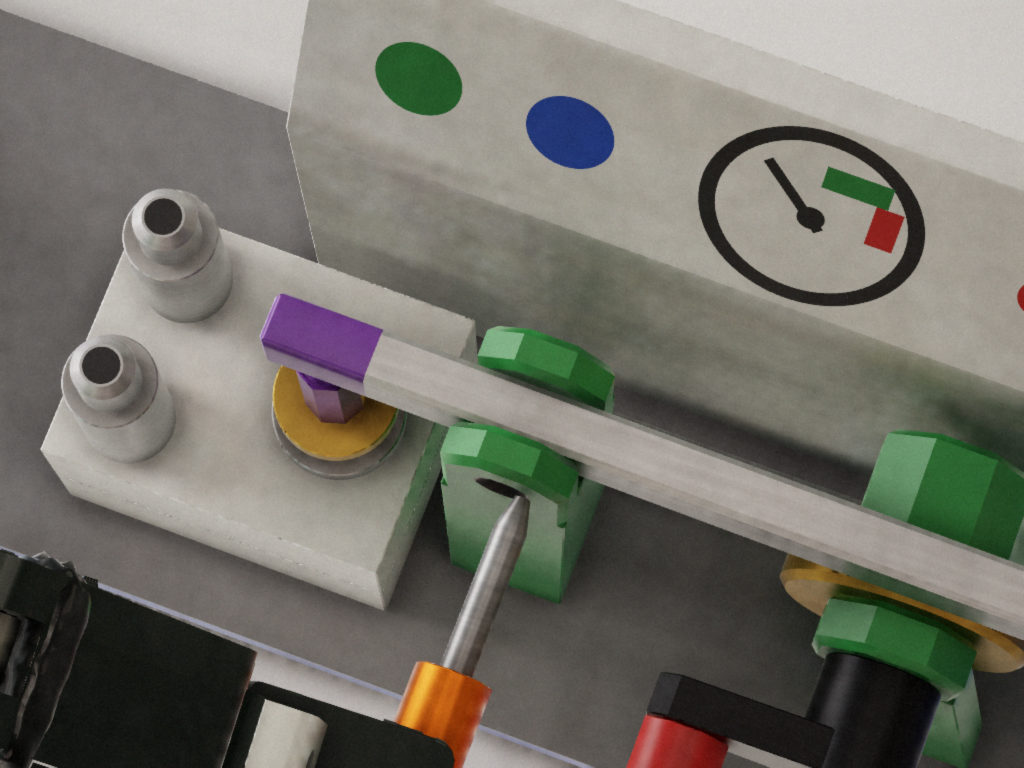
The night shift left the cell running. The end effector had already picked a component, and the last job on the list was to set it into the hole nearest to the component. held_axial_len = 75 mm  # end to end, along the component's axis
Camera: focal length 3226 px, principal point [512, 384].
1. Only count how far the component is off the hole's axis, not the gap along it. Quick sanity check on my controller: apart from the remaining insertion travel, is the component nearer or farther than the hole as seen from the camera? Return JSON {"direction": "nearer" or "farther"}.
{"direction": "nearer"}

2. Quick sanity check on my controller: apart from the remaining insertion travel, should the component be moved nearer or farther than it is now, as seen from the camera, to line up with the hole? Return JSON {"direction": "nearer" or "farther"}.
{"direction": "farther"}

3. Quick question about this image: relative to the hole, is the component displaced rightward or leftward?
It's displaced rightward.

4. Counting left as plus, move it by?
4.1 mm
